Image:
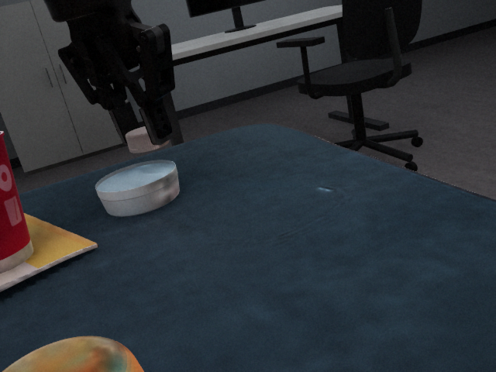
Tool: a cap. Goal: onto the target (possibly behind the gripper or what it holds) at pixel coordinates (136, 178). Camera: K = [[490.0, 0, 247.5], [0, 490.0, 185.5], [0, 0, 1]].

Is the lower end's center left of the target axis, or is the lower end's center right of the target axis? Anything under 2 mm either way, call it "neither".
right
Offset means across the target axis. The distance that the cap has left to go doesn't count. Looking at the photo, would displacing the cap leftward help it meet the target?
Yes
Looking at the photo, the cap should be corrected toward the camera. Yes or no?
Yes
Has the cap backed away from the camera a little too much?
Yes
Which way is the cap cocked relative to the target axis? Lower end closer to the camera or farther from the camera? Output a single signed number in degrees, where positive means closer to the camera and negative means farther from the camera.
1
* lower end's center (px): (149, 146)
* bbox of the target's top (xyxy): [97, 163, 176, 195]
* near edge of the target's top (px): (139, 190)
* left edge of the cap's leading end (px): (129, 151)
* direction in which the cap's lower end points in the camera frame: [0.20, 0.92, 0.34]
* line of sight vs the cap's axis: 77°
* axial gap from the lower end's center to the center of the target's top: 23.8 mm
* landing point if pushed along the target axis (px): (156, 169)
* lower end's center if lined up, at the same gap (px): (129, 155)
